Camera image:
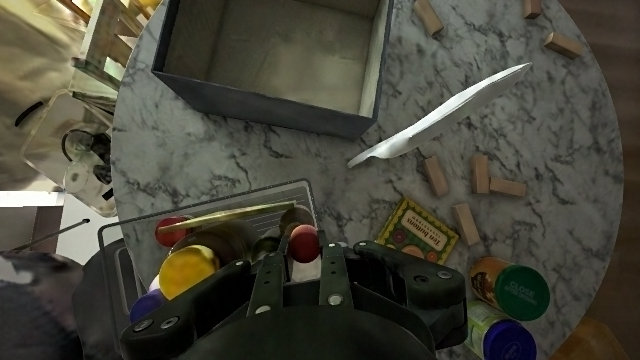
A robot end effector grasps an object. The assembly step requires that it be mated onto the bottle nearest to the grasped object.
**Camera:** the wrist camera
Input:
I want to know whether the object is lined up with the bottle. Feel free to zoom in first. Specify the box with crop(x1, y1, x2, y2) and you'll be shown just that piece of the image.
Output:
crop(250, 180, 350, 280)
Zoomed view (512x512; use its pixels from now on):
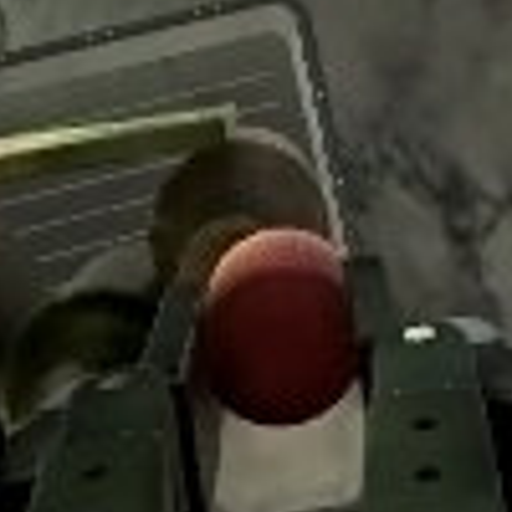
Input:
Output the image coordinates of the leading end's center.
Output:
(281, 302)
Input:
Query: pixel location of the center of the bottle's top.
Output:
(231, 286)
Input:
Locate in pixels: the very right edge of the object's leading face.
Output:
(357, 300)
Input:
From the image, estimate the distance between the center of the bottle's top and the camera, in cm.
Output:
21.0 cm
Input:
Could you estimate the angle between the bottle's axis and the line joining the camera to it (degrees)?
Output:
11°
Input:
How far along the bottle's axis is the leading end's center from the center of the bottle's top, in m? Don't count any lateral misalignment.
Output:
Hard to tell when looking along the axis: about 0.0110 to 0.0330 m. A look from the side would help.
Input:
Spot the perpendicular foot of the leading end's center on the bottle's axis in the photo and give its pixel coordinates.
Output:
(225, 319)
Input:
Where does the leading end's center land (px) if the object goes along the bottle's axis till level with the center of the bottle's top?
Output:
(280, 272)
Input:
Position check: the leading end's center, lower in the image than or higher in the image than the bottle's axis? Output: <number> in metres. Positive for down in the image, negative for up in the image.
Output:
-0.0025
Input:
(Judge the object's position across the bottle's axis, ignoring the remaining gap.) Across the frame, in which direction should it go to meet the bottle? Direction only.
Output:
left
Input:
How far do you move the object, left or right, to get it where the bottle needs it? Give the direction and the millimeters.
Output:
9.3 mm left
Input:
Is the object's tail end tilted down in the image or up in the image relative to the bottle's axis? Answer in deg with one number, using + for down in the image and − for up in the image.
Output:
9
